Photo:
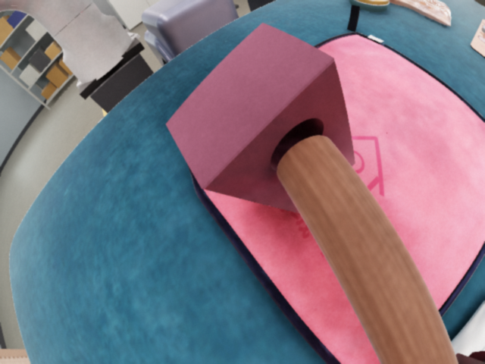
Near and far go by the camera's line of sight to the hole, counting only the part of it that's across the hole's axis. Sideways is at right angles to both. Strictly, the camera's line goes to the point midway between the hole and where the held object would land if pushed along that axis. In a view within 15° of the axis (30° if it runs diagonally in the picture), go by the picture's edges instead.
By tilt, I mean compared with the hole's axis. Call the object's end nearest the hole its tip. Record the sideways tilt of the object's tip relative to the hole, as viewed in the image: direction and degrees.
Right, 7°

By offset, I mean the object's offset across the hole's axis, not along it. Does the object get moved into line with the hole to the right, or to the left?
right

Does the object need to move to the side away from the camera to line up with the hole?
No
